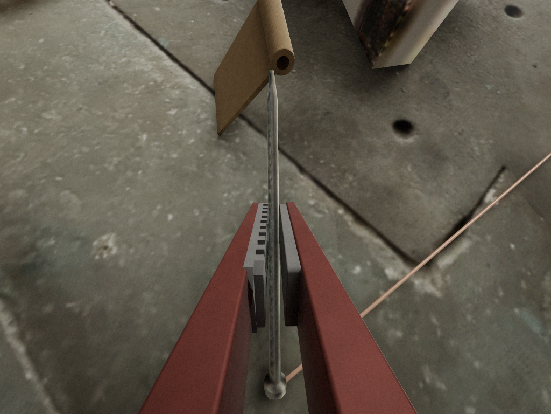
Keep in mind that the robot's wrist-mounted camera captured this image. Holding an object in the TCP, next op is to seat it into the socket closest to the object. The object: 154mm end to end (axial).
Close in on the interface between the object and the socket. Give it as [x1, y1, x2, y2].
[220, 40, 320, 140]
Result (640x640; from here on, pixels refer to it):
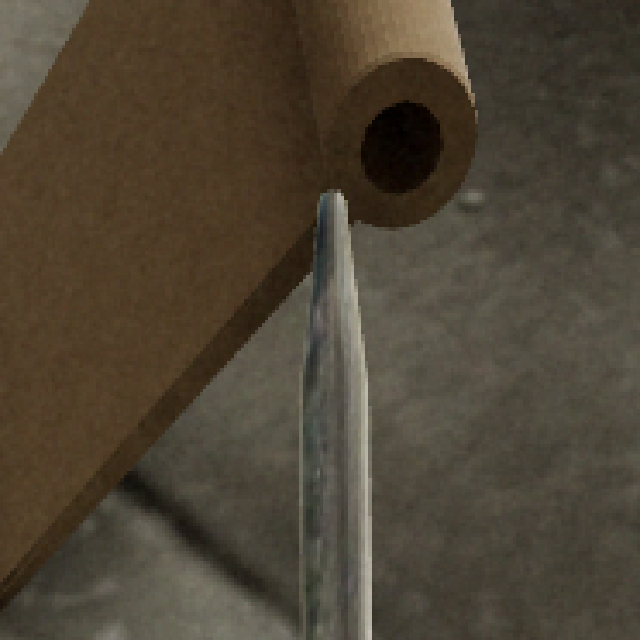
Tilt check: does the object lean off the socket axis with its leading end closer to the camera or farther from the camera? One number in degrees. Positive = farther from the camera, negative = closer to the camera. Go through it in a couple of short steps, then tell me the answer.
Leading end at (332, 201)
30 mm back along its center line: (336, 600)
If it were straight, that would be at (393, 531)
The difference has a component of 65.2 px farther from the camera
At about 9.81 px/mm, that's 65.2 / 9.81 = 6.6 mm
Its tail end leans asin(6.6 / 30) = 13° that way, so its leading end points closer to the camera
Answer: -13
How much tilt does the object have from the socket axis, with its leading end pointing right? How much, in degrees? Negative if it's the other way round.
11
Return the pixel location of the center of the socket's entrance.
(401, 149)
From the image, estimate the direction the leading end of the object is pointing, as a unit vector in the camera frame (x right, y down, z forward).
[-0.01, -1.00, -0.01]
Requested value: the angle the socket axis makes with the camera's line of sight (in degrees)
35 deg
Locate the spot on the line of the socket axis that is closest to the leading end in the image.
(410, 192)
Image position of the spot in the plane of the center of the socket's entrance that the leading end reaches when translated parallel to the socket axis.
(324, 159)
